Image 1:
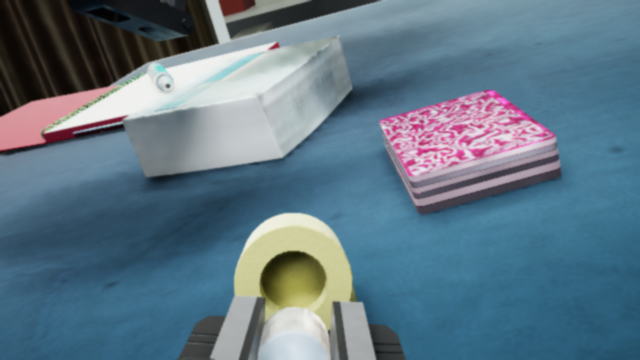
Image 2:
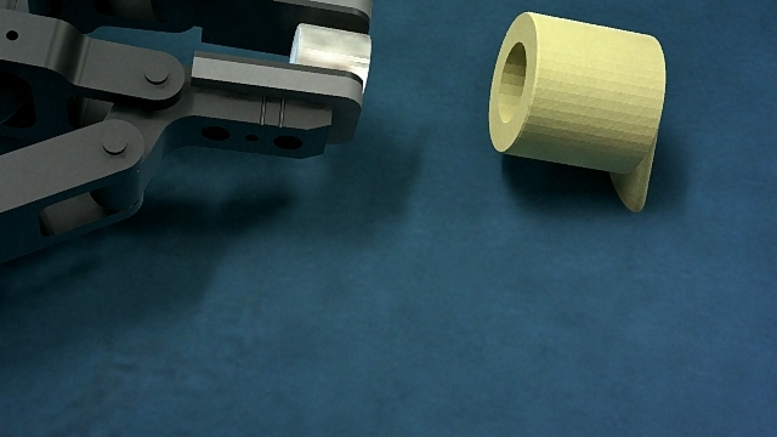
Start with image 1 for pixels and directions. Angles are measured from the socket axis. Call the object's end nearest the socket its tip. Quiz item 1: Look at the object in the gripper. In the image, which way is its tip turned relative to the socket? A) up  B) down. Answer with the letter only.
A
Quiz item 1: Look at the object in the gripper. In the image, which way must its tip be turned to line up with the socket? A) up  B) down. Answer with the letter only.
B
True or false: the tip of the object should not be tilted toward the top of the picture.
True
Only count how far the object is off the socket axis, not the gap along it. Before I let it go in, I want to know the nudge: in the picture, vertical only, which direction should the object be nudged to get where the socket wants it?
Up
